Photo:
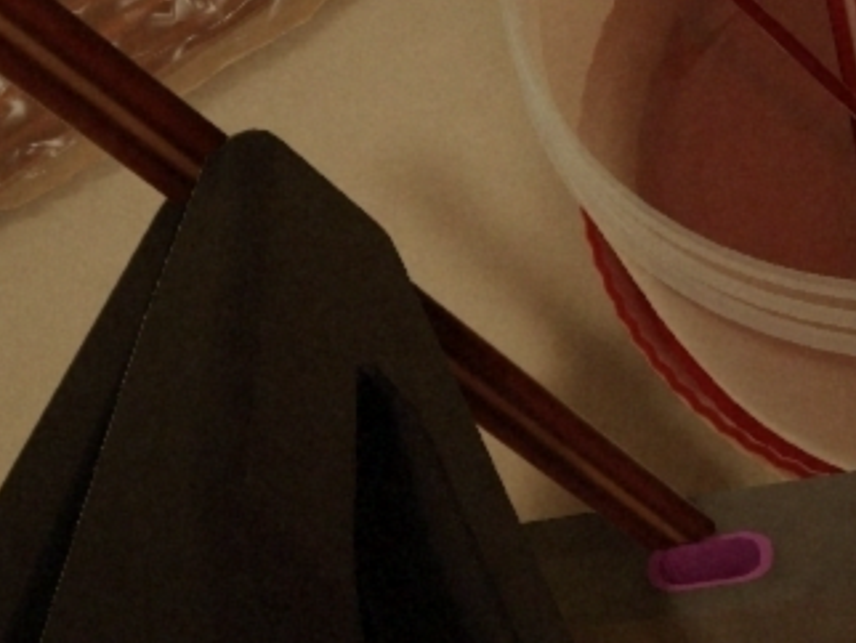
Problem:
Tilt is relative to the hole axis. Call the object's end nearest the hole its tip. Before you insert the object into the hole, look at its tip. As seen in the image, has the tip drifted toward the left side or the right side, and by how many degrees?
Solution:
The right side, 14 degrees
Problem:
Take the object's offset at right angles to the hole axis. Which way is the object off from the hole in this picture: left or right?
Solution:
left
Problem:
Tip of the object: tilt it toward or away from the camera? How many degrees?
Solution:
Toward, 6°
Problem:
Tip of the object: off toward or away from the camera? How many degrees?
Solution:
Away, 6°
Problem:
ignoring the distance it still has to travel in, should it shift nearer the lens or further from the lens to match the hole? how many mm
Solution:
nearer the lens, 3 mm
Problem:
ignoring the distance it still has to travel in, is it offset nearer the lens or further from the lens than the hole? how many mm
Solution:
further from the lens, 3 mm
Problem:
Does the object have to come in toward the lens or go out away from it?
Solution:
in
